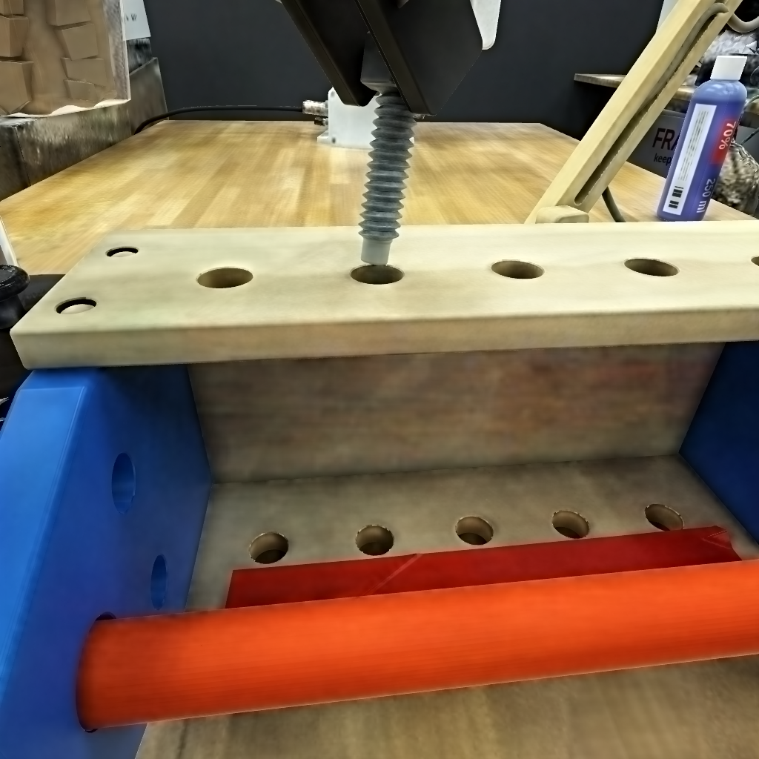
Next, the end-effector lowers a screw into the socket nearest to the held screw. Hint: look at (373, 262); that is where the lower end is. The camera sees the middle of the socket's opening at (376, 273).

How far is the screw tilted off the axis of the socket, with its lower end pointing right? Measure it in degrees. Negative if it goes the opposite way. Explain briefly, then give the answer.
Lower end at (373, 262)
30 mm back along its center line: (392, 140)
If it were straight, that would be at (374, 140)
The difference has a component of 17.6 px right
At about 4.14 px/mm, that's 17.6 / 4.14 = 4.3 mm
Its top leans asin(4.3 / 30) = 8° that way, so its lower end points left
So: -8
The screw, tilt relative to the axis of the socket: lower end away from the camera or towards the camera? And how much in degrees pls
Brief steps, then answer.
If it were straight, the screw would be seen about 69° from end-on
It's seen about 81° from end-on
Its top leans 81 - 69 = 12° away from the camera, so its lower end points towards the camera
So: 12° towards
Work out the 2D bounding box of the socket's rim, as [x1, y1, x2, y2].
[351, 264, 403, 283]
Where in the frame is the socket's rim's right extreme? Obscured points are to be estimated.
(403, 274)
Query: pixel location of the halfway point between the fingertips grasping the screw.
(410, 79)
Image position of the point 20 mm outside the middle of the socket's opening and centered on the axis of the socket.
(377, 198)
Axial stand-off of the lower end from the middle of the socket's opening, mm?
3.7 mm
